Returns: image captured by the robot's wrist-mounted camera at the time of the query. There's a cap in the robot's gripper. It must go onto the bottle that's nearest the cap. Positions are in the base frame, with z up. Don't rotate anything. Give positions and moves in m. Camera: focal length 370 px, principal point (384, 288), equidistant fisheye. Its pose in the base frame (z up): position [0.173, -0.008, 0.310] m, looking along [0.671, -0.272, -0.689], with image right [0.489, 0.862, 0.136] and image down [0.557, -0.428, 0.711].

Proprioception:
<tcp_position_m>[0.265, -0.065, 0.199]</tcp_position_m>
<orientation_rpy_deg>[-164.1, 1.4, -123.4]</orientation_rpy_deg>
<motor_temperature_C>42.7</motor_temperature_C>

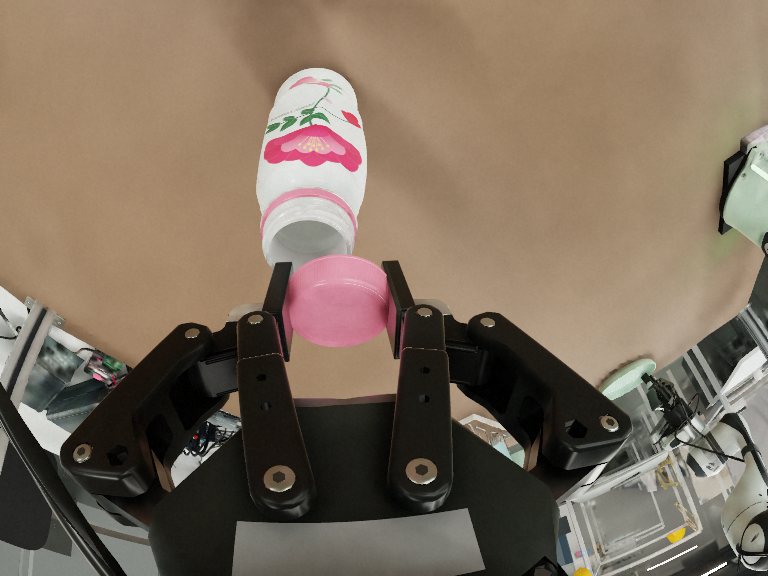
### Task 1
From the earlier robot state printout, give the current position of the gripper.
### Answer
[0.265, -0.065, 0.199]
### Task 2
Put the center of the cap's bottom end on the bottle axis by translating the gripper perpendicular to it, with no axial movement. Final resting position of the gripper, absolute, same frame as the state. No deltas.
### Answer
[0.250, -0.068, 0.199]
